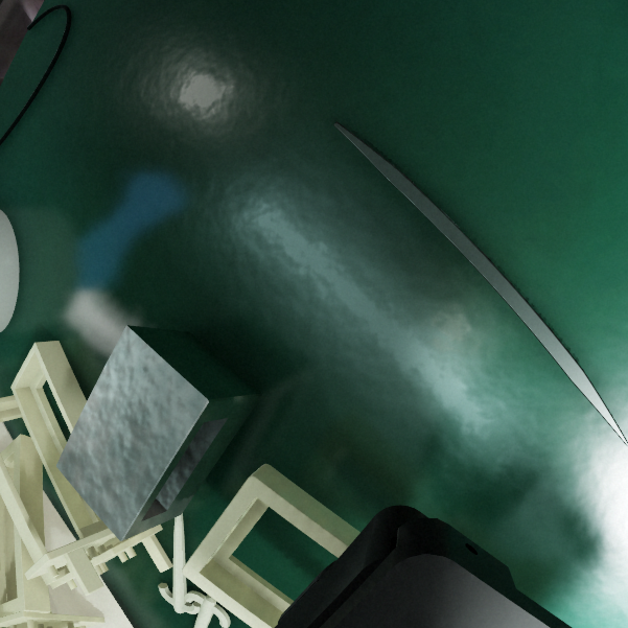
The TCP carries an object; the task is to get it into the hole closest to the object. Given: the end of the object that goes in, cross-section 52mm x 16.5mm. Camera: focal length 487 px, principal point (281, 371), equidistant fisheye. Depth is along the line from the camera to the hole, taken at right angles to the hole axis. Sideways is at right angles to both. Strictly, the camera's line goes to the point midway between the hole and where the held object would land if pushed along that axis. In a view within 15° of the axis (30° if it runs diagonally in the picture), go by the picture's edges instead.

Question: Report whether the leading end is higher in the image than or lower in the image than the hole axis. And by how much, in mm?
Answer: 3 mm lower
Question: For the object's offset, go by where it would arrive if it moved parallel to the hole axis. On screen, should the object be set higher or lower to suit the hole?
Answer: higher
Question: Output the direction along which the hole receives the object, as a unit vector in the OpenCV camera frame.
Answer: [-0.74, -0.60, 0.31]
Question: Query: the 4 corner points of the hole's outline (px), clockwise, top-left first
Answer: (203, 422), (228, 417), (166, 511), (140, 521)
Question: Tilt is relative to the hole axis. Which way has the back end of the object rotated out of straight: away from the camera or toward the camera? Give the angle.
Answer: Away from the camera, 7°
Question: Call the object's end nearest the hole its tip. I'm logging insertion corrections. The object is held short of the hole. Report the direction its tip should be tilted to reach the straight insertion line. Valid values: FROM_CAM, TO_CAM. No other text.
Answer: FROM_CAM
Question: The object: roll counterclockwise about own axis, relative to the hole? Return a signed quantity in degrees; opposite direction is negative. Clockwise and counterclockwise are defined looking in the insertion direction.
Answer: -1
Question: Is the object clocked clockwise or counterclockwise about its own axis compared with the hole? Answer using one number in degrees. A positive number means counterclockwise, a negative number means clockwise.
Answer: -1
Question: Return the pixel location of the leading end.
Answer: (221, 518)
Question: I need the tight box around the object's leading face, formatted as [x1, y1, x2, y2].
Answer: [179, 461, 265, 571]
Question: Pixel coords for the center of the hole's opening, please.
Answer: (183, 471)
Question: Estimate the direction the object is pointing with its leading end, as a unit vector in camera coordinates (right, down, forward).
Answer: [-0.79, -0.58, 0.17]
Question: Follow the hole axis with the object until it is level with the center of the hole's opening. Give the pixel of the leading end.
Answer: (172, 471)
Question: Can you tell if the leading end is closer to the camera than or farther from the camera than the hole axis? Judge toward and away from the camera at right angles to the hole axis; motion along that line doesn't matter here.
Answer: Closer
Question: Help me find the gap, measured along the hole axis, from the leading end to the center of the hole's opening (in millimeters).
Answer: 27
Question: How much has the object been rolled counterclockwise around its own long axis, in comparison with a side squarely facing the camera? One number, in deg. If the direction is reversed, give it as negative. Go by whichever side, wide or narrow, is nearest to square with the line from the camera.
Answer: 31
